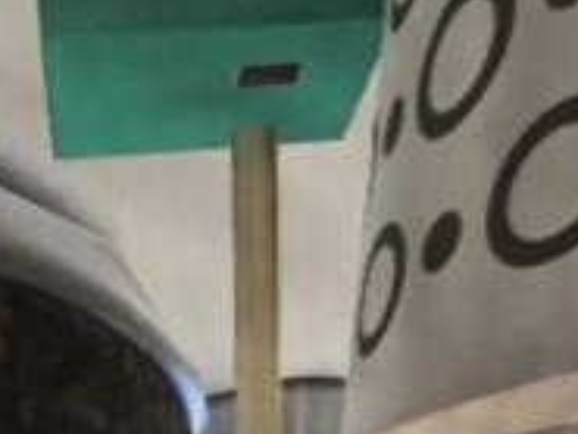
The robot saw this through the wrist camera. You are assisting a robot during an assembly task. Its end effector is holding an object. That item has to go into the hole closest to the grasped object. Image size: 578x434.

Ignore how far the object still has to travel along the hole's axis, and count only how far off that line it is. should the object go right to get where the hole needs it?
yes
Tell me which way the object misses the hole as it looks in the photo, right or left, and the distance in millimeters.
Left, 3 millimeters
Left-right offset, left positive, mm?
3 mm
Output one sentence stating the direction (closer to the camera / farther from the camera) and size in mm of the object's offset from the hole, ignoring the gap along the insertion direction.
The object is 3 mm farther from the camera.
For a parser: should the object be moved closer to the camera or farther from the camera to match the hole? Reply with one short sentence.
It should be moved closer to the camera.
